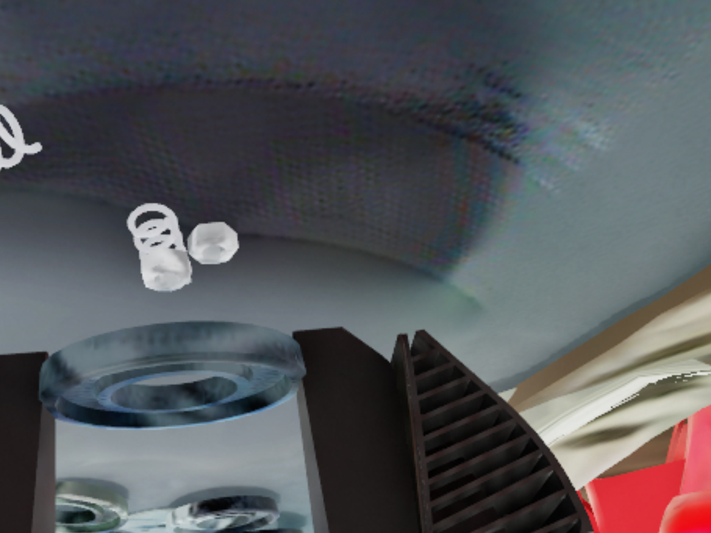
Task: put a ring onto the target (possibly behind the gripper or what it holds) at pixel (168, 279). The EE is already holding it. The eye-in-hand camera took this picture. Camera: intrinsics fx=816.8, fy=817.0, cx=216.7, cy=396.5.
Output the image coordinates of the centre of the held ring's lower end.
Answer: (172, 367)
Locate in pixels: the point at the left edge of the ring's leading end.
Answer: (40, 379)
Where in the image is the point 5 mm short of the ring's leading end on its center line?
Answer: (174, 393)
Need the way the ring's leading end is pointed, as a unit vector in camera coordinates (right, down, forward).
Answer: [-0.10, -0.96, 0.25]
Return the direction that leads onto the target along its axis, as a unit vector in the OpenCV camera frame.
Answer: [-0.09, -0.90, 0.42]
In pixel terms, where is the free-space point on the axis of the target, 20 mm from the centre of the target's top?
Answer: (175, 371)
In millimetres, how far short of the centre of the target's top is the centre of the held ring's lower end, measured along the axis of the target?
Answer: 20.3 mm
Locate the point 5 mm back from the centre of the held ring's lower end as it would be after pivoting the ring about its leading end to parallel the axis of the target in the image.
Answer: (174, 392)
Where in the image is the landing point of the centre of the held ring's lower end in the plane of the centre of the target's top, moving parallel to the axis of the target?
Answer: (164, 273)
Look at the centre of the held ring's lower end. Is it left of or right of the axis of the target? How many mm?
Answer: left, 0.5 mm
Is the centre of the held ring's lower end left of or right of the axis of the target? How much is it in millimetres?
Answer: left, 0.5 mm
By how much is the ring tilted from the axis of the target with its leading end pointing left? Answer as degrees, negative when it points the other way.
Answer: 1
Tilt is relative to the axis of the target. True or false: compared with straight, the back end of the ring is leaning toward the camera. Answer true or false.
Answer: false
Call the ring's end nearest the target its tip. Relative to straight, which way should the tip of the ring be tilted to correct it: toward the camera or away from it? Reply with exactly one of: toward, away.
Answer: away
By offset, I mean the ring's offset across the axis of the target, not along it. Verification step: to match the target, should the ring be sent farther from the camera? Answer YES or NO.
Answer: YES
